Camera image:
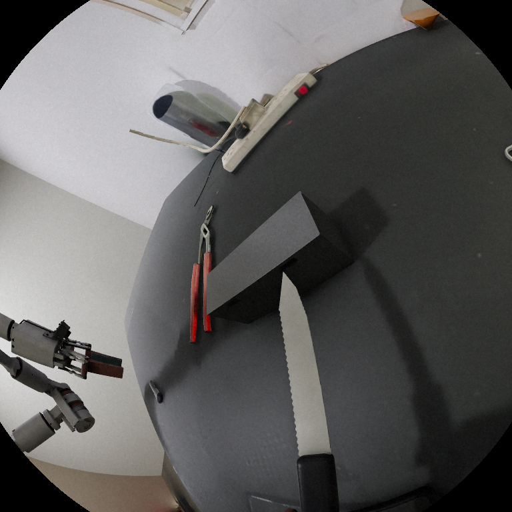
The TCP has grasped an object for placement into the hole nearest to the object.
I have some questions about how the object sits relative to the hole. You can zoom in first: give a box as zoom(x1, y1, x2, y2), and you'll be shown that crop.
zoom(210, 230, 330, 350)
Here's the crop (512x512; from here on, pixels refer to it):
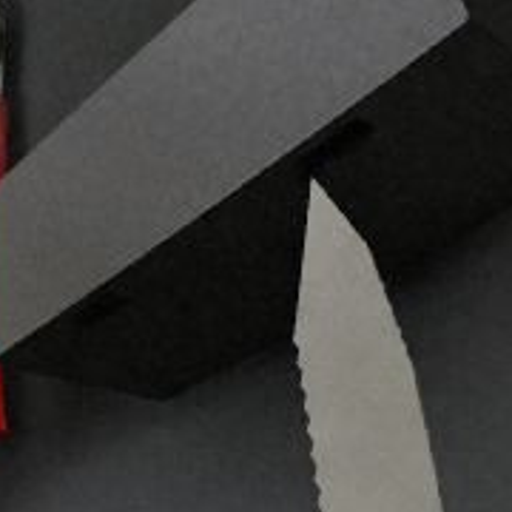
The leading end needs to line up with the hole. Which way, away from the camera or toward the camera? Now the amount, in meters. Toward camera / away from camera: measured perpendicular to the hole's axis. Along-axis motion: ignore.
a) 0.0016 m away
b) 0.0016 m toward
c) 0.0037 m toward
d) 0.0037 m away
d
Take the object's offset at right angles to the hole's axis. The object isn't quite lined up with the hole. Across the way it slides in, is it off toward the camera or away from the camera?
toward
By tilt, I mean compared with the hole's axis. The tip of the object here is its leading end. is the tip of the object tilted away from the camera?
yes
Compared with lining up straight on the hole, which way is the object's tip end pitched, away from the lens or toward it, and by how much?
Away from the lens, 3.8°
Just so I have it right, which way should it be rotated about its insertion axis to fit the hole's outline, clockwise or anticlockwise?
Anticlockwise
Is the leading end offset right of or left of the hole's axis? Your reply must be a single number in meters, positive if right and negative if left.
-0.0030
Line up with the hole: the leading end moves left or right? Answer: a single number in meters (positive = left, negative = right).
-0.0030
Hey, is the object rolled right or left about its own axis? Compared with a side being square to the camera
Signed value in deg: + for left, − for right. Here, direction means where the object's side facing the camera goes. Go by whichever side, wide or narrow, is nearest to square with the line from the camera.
+21.6
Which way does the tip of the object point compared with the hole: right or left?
Right
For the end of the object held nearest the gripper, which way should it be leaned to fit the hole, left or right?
right
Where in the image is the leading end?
[314, 178]
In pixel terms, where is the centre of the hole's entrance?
[328, 154]
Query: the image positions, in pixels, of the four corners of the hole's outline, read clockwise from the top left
[274, 176], [357, 117], [382, 131], [300, 187]
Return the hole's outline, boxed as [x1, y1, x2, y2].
[274, 117, 382, 187]
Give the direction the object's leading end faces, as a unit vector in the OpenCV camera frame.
[-0.08, -0.74, 0.67]
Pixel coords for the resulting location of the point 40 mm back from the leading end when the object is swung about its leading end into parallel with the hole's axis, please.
[370, 430]
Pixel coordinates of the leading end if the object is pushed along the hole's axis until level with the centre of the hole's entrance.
[306, 145]
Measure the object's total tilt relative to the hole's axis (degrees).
4.1°
